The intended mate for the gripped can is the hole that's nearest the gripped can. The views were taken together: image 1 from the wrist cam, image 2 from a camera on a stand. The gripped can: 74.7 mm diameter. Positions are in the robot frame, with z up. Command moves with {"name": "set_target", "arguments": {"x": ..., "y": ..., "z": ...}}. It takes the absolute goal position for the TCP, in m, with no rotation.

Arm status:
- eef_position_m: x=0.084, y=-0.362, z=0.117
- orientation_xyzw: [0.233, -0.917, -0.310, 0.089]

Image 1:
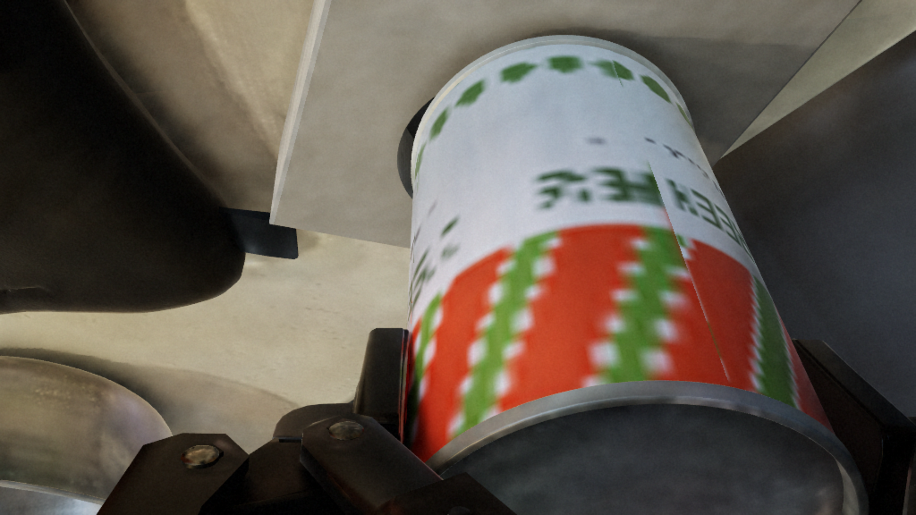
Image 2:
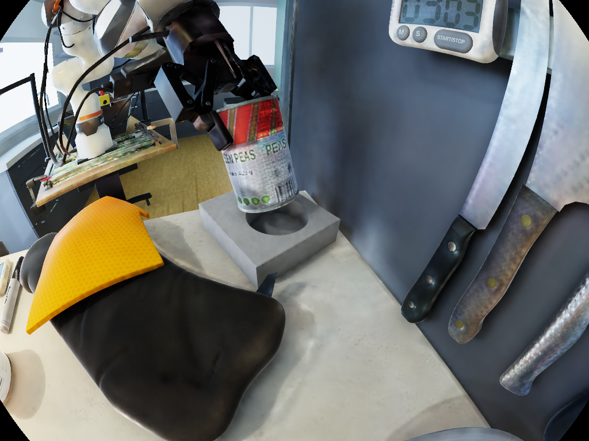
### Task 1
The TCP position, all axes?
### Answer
x=0.084, y=-0.362, z=0.117
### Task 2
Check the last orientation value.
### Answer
[0.233, -0.917, -0.310, 0.089]
